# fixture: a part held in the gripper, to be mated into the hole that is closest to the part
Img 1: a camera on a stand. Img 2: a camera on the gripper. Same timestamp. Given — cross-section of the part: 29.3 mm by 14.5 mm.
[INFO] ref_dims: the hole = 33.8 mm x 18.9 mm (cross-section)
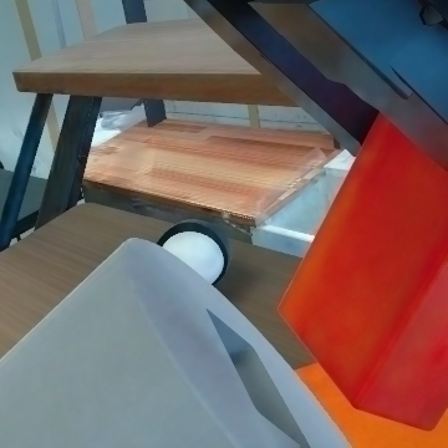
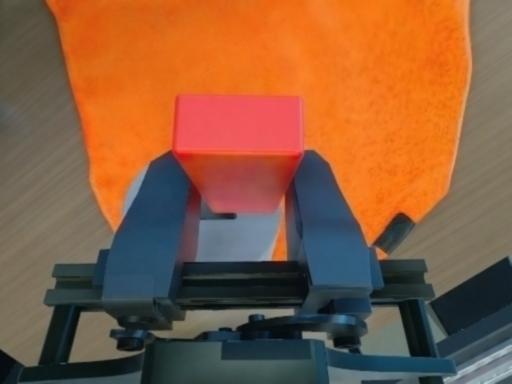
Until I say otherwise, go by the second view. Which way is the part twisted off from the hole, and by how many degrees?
Clockwise, 3°

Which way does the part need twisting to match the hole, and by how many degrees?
Counterclockwise, 3°

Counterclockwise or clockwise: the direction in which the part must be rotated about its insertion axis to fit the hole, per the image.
counterclockwise

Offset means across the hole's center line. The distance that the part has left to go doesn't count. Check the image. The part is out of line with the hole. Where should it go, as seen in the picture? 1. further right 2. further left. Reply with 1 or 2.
2

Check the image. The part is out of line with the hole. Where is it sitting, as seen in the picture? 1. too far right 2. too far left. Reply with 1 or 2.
1

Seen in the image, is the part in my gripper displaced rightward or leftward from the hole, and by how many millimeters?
Rightward, 20 mm

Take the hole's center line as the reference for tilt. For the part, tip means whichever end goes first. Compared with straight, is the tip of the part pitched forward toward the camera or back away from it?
The tip is pitched back away from the camera.

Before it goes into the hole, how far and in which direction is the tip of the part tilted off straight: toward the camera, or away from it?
22° away from the camera

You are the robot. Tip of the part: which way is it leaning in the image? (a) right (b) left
a

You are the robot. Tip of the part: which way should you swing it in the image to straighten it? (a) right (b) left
b

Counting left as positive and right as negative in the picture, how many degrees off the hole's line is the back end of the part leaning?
4°

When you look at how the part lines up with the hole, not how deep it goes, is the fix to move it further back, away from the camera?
Yes
